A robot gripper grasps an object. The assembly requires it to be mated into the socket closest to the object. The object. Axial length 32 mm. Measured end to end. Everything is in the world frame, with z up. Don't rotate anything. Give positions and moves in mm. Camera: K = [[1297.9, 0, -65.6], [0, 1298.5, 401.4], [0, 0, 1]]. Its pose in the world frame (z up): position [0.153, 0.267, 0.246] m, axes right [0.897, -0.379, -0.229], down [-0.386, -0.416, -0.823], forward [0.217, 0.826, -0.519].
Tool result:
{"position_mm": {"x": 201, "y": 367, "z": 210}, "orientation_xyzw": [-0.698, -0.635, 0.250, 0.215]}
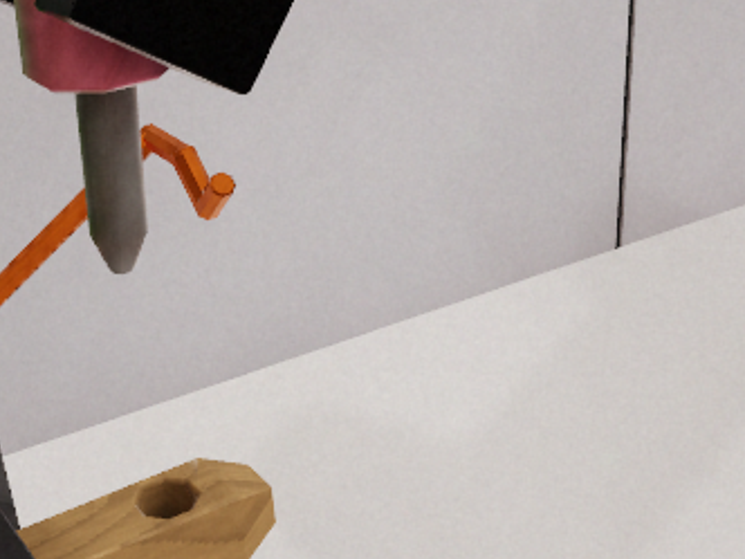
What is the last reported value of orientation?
[-0.698, -0.635, 0.250, 0.215]
